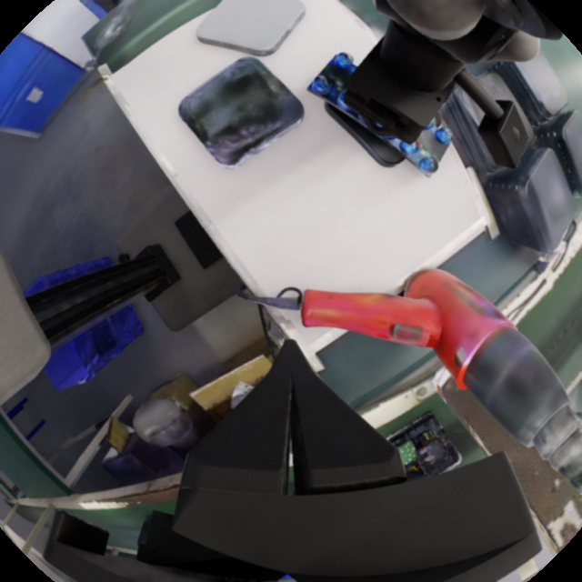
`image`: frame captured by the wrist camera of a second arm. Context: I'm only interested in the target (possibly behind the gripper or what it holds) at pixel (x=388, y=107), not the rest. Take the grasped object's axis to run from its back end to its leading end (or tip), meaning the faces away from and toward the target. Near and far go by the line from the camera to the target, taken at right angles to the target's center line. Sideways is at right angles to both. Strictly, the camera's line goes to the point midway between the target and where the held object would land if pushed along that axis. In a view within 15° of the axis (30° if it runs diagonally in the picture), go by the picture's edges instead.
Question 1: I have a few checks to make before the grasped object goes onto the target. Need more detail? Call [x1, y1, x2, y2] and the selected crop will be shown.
[280, 0, 490, 210]
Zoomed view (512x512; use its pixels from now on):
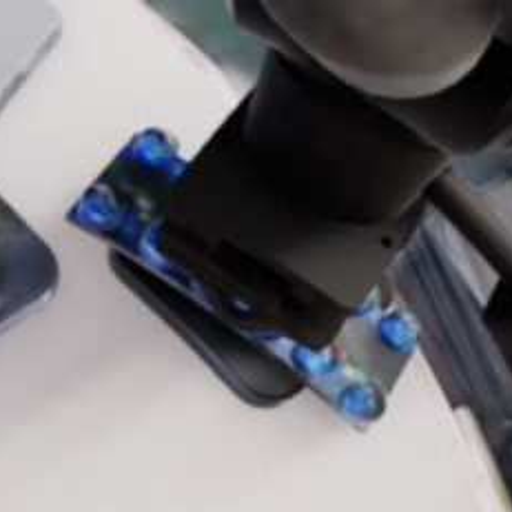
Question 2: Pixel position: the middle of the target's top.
(264, 261)
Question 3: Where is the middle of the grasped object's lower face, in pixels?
(254, 276)
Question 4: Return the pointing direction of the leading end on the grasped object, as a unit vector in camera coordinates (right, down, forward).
[-0.04, -0.29, 0.96]
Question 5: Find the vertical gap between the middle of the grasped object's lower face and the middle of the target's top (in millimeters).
9
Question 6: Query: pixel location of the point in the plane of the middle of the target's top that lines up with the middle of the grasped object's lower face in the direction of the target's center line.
(248, 282)
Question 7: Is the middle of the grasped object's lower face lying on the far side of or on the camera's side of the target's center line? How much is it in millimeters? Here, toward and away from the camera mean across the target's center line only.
17 mm to the camera's side
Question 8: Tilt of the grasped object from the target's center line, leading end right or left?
Left
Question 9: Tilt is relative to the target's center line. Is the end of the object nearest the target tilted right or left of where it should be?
left
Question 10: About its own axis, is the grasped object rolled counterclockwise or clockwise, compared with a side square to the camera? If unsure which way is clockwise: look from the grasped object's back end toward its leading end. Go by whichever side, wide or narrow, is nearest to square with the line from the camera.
Counterclockwise
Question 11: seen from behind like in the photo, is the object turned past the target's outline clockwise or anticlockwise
anticlockwise
